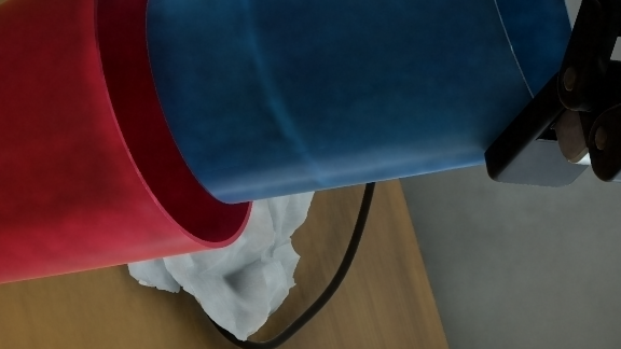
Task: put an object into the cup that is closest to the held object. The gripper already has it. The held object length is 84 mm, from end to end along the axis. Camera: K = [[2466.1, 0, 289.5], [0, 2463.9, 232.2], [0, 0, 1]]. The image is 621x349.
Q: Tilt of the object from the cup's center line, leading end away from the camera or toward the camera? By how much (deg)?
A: toward, 4°
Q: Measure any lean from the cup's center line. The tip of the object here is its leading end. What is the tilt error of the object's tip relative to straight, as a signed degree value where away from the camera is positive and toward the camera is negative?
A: -4°
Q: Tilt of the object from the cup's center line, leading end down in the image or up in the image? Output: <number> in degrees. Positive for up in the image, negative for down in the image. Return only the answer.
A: 1
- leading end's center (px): (198,90)
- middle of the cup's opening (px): (178,93)
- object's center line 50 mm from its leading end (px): (392,29)
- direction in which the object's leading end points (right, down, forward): [-0.91, 0.27, 0.32]
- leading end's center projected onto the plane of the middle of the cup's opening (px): (180,96)
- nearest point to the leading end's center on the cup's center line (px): (195,87)
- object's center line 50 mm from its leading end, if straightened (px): (386,28)
